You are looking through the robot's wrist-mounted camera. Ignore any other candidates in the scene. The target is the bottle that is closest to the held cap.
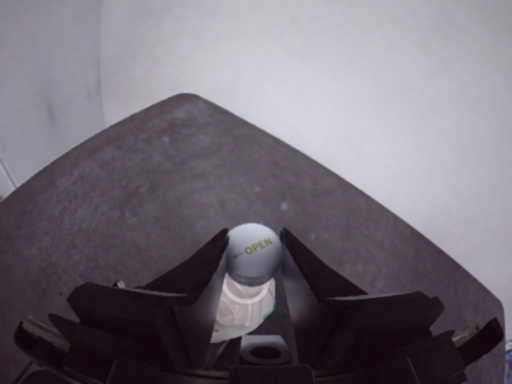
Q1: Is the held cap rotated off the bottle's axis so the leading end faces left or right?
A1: right
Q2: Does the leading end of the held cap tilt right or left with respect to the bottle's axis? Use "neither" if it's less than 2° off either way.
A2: right
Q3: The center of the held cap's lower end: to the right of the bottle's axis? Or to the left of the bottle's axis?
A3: left
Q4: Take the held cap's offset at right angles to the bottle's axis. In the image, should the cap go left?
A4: No
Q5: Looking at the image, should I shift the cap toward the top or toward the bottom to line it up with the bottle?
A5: Shift it toward the bottom of the image.
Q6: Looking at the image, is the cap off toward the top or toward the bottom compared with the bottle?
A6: It's off toward the top of the image.
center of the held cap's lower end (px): x=251, y=260
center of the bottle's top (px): x=251, y=272
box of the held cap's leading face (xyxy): [223, 236, 279, 287]
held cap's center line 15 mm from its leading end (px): x=252, y=248
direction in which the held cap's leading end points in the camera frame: [-0.05, 0.64, 0.77]
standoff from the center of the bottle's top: 11.3 mm
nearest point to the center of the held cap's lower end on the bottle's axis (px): x=256, y=265
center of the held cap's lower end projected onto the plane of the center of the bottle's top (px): x=246, y=267
